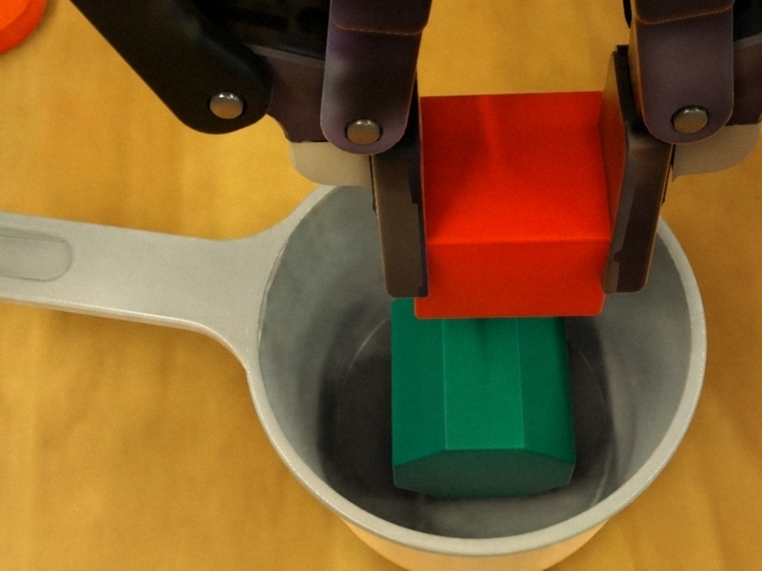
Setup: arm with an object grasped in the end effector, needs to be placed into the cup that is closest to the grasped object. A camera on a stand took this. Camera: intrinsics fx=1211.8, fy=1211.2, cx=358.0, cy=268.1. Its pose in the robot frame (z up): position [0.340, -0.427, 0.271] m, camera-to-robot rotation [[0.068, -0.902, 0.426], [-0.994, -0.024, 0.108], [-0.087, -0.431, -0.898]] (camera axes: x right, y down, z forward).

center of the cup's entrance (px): (470, 324)
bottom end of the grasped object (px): (504, 249)
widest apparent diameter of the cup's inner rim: 431 px
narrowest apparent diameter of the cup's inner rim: 396 px
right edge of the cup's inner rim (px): (691, 329)
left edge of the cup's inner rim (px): (258, 318)
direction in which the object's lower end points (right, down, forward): [0.07, 0.43, 0.90]
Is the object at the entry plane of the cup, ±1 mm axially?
no
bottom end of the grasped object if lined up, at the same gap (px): (470, 309)
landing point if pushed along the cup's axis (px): (504, 266)
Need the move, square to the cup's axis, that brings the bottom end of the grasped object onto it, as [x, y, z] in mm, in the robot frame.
[-12.3, 6.0, 0.0]
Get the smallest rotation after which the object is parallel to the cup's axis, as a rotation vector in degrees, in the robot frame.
[-1, 0, 0]
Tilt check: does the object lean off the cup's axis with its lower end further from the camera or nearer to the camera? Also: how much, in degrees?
0 degrees
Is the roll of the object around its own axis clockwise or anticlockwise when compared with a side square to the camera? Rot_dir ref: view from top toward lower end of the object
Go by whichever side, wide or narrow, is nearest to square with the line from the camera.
anticlockwise
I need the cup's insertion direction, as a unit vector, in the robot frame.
[0.00, 0.00, -1.00]
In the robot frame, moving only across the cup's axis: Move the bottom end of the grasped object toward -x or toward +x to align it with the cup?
-x
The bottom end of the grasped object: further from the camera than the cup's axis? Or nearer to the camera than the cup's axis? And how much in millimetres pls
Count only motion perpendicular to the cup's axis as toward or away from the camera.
12.3 mm further
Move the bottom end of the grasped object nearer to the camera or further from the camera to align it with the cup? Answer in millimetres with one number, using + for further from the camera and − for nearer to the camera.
-12.3
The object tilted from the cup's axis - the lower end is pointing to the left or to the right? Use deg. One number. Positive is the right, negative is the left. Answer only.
-1
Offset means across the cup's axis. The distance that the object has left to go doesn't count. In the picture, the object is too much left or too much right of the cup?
Too much right
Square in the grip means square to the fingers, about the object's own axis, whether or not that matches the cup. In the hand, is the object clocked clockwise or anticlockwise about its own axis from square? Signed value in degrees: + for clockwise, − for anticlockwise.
0
